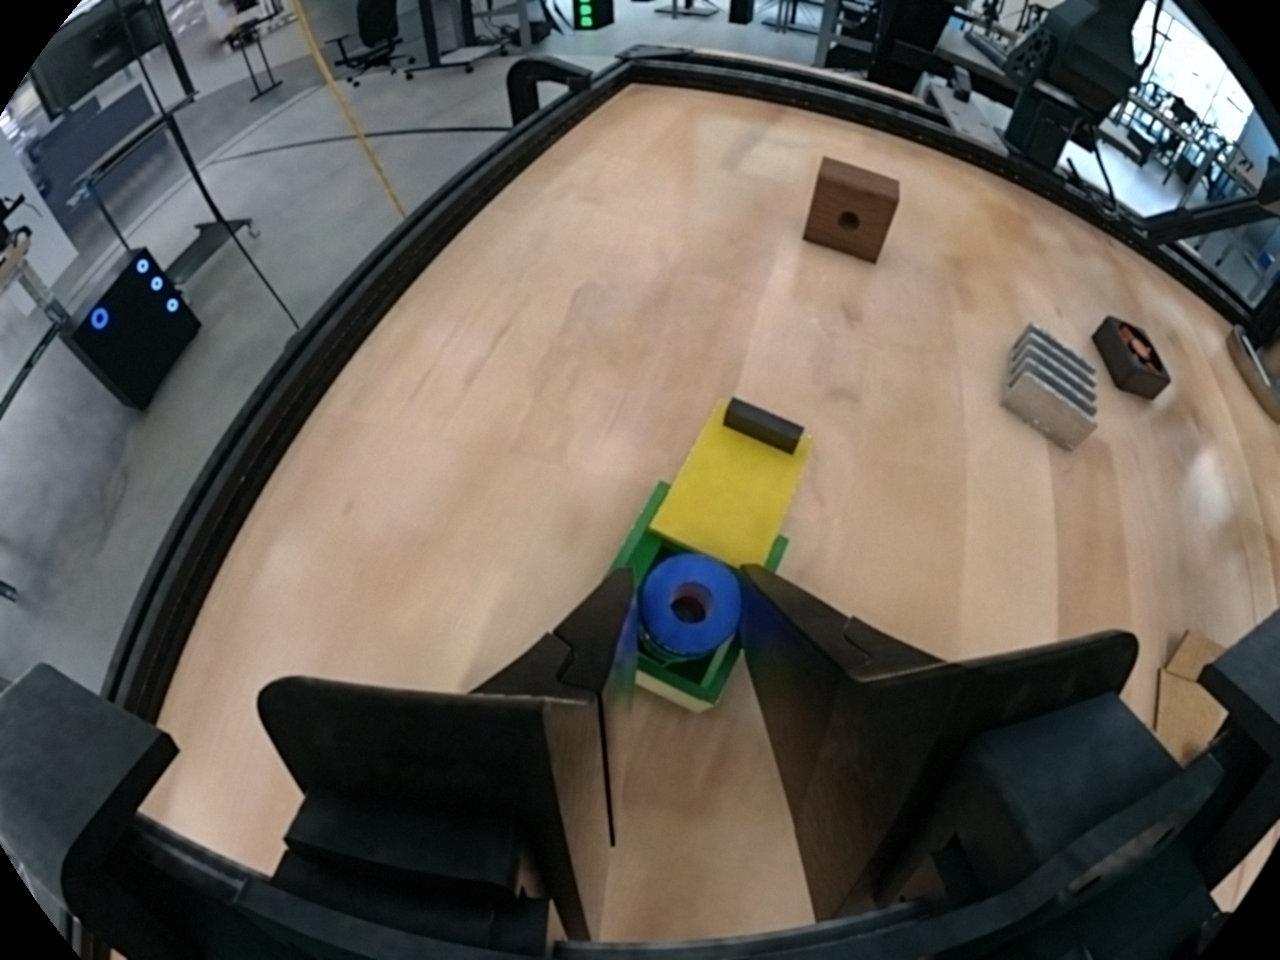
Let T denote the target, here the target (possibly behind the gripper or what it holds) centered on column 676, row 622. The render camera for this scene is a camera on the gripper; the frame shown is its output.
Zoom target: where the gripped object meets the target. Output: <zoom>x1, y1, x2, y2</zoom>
<zoom>620, 550, 770, 700</zoom>
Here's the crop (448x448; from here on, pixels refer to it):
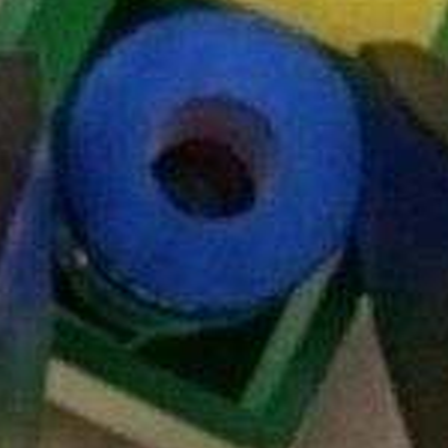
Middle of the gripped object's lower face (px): (199, 193)
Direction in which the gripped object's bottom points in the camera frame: [0.02, 0.42, 0.91]
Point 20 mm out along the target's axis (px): (184, 155)
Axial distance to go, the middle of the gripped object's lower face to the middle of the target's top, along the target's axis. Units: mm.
Hard to tell from nearly end-on: probably 10 to 24 mm. A look from the side would help.
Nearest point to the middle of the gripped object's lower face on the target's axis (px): (182, 163)
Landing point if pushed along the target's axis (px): (182, 241)
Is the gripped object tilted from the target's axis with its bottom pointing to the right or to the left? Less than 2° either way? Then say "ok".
ok
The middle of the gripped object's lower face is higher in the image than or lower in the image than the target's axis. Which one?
Lower
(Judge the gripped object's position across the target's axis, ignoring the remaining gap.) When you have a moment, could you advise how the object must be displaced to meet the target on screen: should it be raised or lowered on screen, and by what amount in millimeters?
Raised, 2.3 mm
